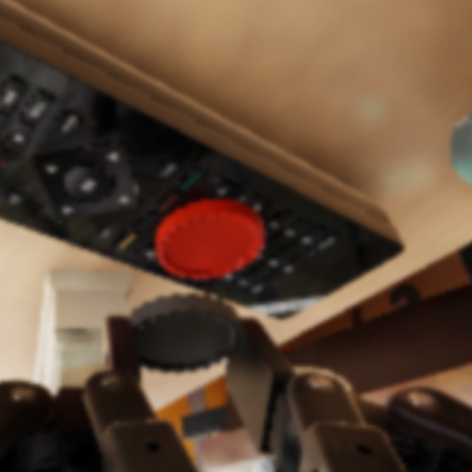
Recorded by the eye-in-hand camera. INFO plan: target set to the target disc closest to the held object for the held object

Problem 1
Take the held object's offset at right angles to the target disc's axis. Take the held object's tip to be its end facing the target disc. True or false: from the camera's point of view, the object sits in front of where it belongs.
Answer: True

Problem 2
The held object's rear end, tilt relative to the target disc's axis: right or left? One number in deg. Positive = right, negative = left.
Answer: -1

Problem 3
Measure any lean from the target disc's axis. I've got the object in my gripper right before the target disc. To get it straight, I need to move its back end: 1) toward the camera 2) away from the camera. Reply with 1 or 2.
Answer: 2

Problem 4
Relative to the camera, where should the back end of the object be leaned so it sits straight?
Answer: Away from the camera

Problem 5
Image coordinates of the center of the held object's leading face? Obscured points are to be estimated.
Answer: [179, 326]

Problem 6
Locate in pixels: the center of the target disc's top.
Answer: [210, 249]

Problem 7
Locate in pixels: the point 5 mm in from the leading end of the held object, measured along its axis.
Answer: [181, 341]

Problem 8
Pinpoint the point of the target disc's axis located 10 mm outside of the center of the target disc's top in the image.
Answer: [214, 276]

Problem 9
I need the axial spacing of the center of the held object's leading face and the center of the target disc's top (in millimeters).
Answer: 28.5 mm

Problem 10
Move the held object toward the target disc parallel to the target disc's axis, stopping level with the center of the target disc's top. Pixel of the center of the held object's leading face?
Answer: [170, 246]

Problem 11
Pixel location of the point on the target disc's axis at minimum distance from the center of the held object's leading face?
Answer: [222, 329]
